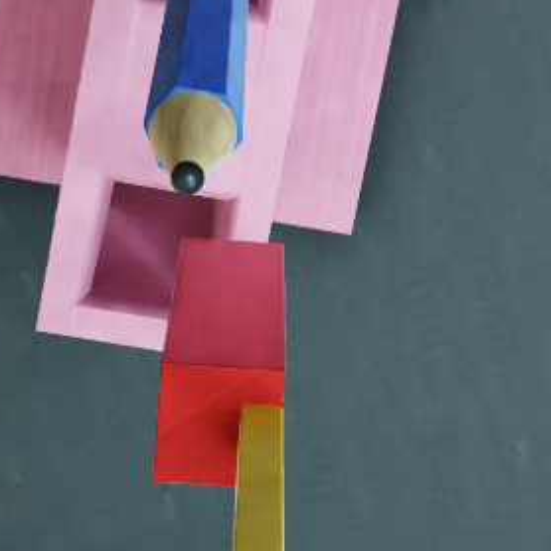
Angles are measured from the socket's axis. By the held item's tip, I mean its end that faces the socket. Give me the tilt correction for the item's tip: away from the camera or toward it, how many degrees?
Toward the camera, 5°

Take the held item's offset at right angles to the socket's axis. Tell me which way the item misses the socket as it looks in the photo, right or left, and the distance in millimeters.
Right, 11 millimeters

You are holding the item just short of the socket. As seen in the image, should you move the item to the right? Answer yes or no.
No

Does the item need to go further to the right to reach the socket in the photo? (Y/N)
N

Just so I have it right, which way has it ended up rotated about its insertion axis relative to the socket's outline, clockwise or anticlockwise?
Anticlockwise

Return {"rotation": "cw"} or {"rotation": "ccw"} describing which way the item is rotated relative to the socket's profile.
{"rotation": "ccw"}

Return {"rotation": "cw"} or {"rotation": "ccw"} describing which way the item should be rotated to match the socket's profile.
{"rotation": "cw"}

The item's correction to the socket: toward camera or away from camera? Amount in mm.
Away from camera, 5 mm.

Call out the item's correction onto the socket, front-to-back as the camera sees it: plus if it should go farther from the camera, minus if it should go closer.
+5 mm
